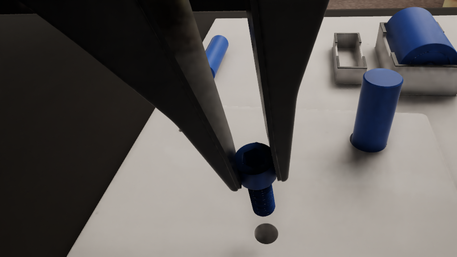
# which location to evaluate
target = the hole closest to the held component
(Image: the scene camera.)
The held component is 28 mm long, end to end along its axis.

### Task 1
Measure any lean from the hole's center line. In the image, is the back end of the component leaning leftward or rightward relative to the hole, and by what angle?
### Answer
Leftward, 5°
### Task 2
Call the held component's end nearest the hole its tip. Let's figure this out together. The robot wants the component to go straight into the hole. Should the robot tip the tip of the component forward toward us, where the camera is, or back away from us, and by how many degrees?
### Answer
Forward toward us, 7 degrees.
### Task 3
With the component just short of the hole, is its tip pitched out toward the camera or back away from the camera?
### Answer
Back away from the camera
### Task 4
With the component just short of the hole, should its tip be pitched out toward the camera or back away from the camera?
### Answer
Out toward the camera
